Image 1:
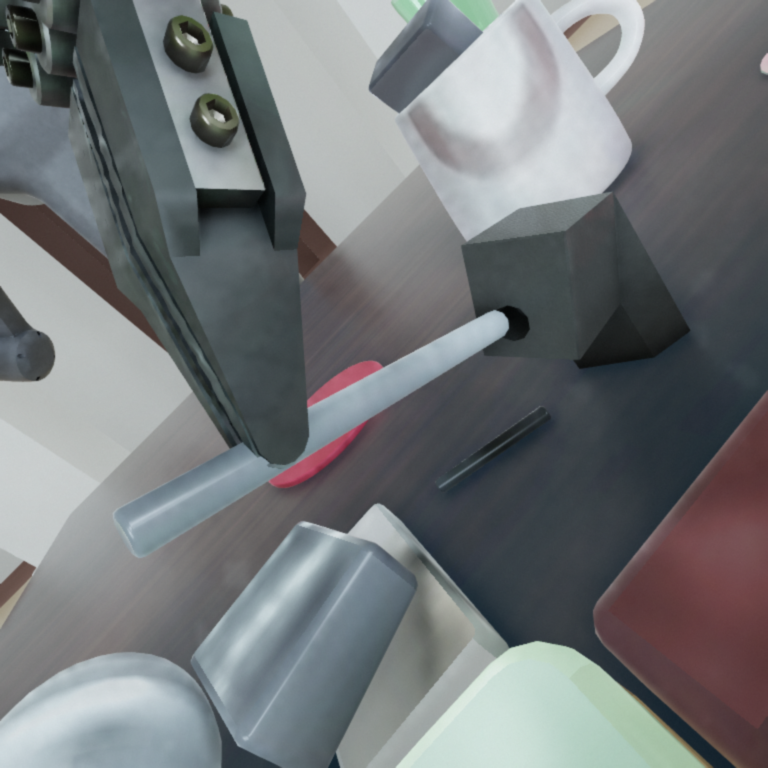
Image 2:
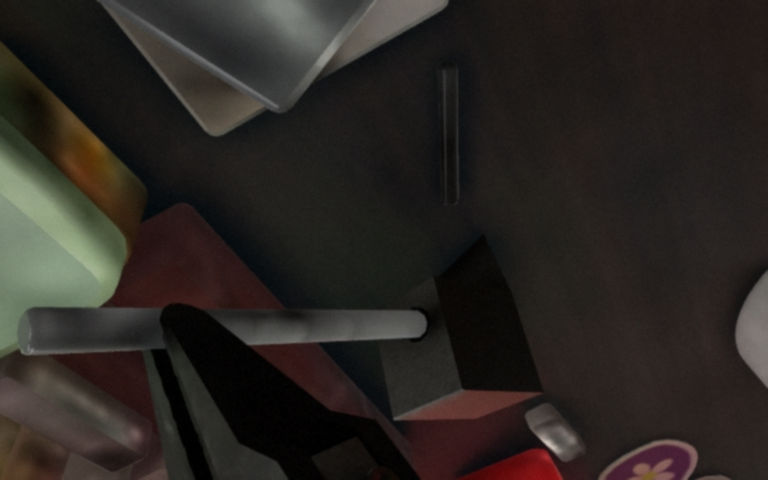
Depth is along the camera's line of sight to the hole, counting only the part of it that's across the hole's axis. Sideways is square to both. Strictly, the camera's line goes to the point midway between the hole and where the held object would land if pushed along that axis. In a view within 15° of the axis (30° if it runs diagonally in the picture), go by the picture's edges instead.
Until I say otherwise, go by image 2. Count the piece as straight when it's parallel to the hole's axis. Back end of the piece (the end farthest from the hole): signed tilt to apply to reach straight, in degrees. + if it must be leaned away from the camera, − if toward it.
6°
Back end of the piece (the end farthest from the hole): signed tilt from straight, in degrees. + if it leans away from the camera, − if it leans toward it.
-6°
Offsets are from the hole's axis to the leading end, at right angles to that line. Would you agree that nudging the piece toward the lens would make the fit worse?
Yes
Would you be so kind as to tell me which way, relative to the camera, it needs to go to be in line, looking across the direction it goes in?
Away from the camera
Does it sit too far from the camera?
No.
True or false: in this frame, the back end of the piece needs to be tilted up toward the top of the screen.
True
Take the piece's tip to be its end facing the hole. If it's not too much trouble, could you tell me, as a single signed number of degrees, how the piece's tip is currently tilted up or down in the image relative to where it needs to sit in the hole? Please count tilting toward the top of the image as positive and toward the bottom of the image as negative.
+5°
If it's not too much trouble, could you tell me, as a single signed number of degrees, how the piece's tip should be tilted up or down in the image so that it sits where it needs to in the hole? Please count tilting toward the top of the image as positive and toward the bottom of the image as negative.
-5°
